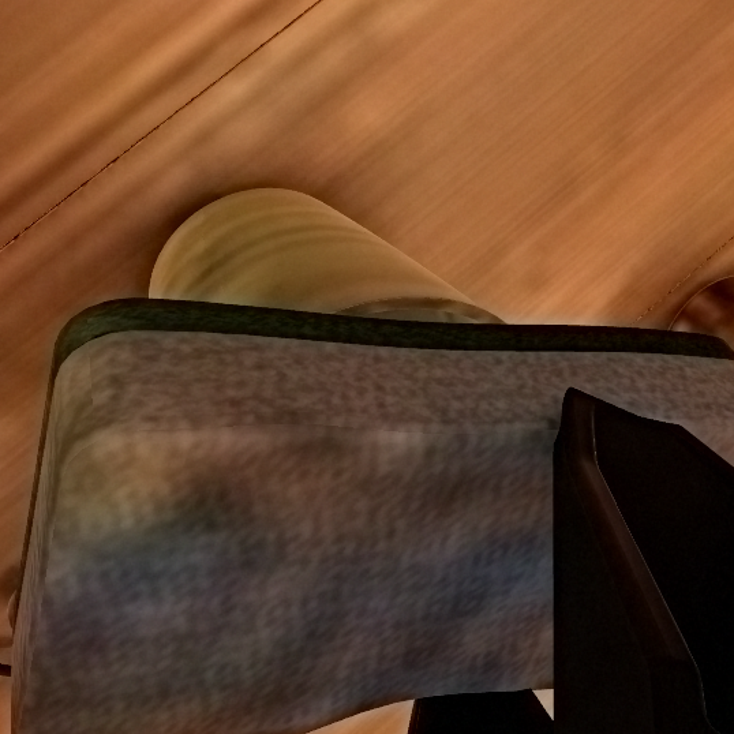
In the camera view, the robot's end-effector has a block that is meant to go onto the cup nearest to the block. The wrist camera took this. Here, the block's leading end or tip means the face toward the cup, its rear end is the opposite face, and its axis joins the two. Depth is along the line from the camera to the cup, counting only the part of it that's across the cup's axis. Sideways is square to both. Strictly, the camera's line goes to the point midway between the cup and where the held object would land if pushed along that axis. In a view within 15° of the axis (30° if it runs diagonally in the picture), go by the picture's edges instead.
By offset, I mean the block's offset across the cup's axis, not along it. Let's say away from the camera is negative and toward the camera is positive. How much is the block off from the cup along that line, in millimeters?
+8.9 mm
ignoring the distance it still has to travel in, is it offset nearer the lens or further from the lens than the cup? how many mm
nearer the lens, 8.9 mm
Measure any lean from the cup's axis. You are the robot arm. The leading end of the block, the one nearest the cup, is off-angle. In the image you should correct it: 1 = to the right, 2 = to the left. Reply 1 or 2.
2
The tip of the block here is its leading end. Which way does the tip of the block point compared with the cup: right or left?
Right
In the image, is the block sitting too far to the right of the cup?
Yes
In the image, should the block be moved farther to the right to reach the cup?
No
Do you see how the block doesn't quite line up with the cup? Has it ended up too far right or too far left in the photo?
It's ended up too far right.
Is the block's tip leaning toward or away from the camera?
It's leaning toward the camera.
